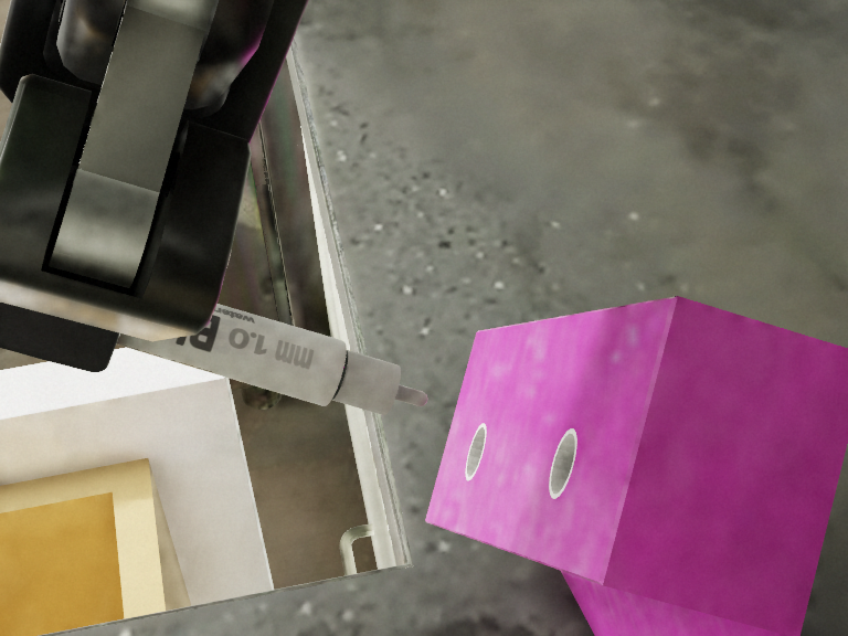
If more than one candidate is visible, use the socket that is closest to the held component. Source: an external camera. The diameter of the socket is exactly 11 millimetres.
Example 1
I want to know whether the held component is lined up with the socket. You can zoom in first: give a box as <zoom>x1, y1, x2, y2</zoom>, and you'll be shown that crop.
<zoom>220, 186, 670, 636</zoom>
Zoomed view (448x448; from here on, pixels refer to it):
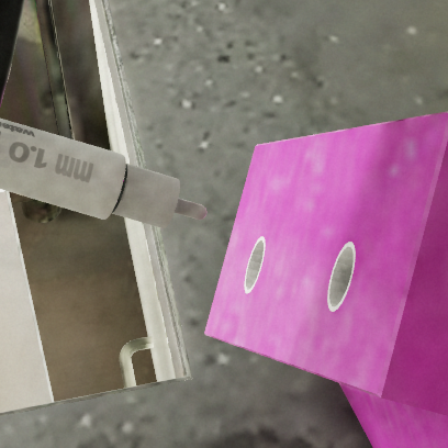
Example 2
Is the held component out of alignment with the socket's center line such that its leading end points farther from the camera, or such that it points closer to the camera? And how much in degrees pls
Farther, 4°
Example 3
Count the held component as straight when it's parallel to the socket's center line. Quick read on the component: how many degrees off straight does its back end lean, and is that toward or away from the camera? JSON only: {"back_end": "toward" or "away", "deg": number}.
{"back_end": "toward", "deg": 4}
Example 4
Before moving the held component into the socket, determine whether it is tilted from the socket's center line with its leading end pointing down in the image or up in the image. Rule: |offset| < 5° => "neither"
neither
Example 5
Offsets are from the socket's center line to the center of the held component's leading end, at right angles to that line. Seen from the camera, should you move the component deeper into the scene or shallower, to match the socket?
Shallower
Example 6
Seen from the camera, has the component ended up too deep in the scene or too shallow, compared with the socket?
Too deep
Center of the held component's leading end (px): [206, 214]
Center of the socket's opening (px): [341, 276]
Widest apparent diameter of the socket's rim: 63 px
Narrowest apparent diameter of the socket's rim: 18 px
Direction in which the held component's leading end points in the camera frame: [0.92, 0.29, 0.26]
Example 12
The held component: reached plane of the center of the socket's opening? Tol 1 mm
No
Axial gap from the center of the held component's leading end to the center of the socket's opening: 25 mm
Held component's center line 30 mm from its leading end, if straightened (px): [46, 168]
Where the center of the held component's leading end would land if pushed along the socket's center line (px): [334, 251]
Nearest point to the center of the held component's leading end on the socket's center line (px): [209, 239]
